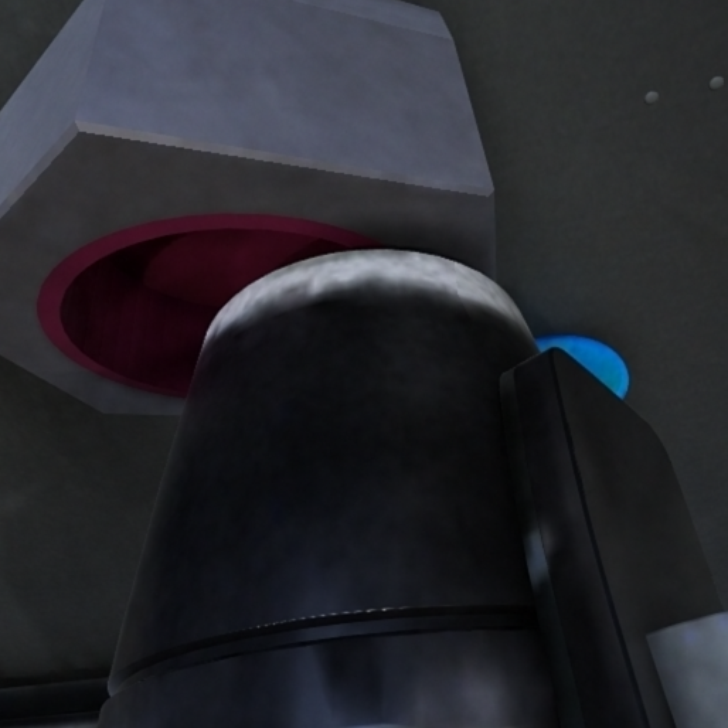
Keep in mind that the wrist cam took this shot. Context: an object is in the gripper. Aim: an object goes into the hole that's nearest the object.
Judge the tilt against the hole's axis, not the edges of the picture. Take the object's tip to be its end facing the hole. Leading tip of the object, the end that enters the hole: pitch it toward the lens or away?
Toward the lens

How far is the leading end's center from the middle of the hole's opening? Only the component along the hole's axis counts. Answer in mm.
8.1 mm

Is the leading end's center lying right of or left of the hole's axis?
Right

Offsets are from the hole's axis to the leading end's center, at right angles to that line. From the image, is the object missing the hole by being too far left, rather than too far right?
No

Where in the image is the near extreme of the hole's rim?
(225,228)

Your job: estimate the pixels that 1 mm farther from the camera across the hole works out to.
2.8

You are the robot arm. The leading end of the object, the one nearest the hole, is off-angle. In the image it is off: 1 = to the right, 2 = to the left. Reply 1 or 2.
1

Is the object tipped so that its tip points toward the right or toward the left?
Its tip points toward the right.

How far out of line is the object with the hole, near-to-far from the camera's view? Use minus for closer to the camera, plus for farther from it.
-4.3 mm

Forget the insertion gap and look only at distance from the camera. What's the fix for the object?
Move it away from the camera.

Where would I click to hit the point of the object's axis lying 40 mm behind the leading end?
(387,653)

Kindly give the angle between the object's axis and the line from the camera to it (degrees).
55 degrees

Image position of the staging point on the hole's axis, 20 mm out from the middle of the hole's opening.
(245,450)

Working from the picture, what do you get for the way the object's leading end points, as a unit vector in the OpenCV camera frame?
[-0.05, -0.73, 0.68]

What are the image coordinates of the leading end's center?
(365,359)

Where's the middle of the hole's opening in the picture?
(247,332)

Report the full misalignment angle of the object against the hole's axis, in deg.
11 degrees
